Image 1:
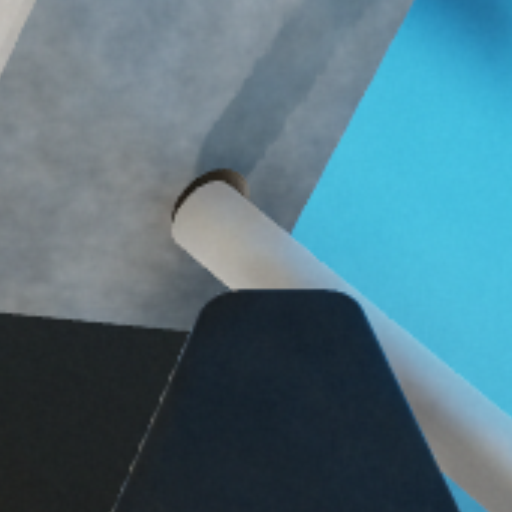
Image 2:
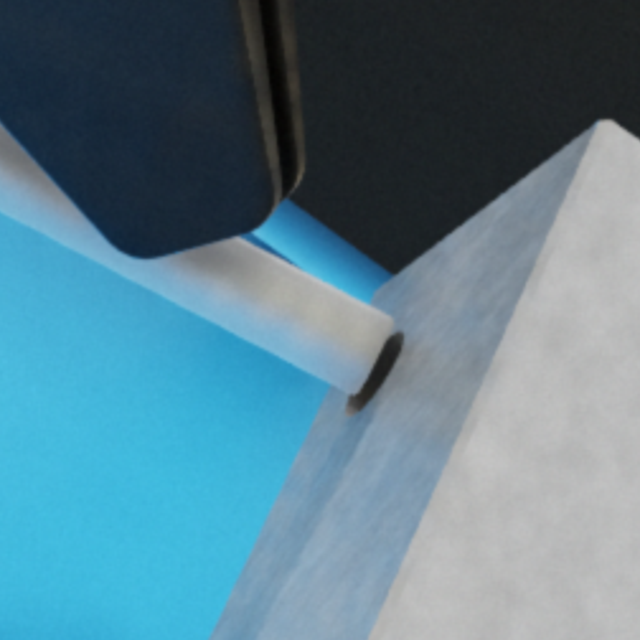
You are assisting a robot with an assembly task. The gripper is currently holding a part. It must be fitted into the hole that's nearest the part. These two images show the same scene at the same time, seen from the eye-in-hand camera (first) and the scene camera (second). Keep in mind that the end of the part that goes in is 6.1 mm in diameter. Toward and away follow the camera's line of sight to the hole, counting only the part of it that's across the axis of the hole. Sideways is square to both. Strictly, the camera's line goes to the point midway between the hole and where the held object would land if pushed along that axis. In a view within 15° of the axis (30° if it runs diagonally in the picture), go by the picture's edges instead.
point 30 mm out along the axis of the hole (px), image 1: (439, 433)
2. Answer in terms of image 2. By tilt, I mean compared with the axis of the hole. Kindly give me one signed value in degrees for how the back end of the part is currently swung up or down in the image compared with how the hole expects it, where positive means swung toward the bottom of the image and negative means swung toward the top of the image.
+5°
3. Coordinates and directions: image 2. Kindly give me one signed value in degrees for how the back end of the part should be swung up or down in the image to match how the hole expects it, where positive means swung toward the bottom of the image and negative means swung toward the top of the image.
-5°
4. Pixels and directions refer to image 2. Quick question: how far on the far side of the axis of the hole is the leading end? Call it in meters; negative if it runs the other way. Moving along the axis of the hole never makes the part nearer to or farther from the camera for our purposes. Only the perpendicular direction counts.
-0.0015
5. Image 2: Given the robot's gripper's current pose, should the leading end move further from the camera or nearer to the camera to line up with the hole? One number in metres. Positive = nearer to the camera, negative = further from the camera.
-0.0015
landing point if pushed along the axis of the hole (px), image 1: (193, 204)
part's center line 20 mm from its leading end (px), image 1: (379, 363)
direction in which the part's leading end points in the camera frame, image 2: [0.88, 0.46, 0.11]
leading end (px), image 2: (376, 358)
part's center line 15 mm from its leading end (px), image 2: (180, 255)
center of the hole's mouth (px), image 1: (211, 206)
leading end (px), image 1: (198, 209)
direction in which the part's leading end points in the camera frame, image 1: [-0.72, -0.55, 0.43]
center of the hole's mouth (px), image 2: (374, 374)
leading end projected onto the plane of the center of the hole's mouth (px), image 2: (386, 365)
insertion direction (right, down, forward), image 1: [-0.60, -0.49, 0.63]
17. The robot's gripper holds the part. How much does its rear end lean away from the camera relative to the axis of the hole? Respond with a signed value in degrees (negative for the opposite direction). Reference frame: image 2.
+13
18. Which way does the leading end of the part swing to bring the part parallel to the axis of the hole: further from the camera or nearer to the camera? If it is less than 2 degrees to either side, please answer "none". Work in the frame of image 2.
further
